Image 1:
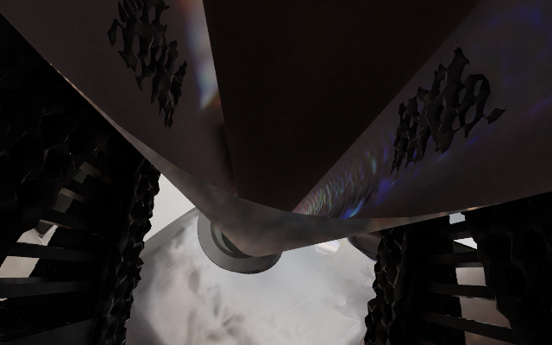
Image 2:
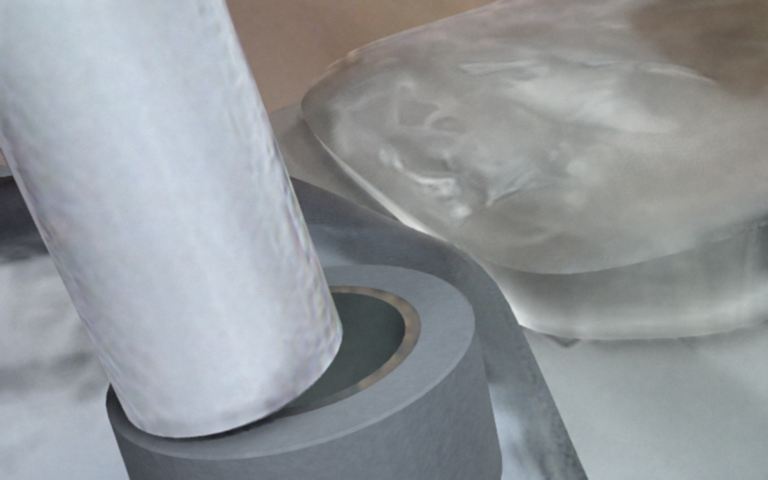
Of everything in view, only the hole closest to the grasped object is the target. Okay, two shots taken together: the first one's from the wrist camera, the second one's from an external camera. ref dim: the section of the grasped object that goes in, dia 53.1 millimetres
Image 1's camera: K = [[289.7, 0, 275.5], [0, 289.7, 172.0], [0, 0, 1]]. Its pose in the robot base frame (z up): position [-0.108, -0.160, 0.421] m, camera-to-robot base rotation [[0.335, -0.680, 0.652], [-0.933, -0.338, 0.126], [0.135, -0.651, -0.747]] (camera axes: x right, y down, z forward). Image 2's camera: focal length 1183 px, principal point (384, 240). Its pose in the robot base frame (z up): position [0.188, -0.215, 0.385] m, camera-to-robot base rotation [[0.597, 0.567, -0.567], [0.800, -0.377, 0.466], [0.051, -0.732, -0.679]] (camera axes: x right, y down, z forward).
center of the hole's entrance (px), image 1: (242, 224)
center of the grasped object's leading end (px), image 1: (258, 227)
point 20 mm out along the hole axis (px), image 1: (240, 220)
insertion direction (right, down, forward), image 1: [0.02, 0.31, 0.95]
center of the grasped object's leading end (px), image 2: (234, 366)
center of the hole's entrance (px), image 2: (289, 347)
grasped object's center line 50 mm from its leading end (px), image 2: (154, 174)
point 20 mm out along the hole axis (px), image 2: (269, 272)
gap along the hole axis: 3.1 mm
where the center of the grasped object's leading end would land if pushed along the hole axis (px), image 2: (237, 377)
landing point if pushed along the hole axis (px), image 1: (258, 228)

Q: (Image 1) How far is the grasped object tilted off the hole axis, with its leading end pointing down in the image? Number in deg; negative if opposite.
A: -2

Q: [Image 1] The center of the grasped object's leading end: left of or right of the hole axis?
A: right

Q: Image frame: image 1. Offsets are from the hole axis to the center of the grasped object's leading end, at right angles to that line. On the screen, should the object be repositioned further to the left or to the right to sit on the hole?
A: It should be repositioned further to the left.

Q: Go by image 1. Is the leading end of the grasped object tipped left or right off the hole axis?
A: left

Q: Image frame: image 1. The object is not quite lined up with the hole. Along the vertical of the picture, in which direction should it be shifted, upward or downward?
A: Upward

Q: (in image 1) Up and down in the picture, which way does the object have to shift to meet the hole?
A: Up

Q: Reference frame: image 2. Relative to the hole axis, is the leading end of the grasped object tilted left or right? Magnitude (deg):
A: right, 5 deg

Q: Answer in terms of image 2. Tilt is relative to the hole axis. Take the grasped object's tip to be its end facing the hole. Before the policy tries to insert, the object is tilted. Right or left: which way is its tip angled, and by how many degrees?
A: Right, 5 degrees

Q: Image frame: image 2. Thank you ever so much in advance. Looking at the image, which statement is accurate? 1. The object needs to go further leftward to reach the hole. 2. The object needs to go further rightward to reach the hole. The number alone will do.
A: 2
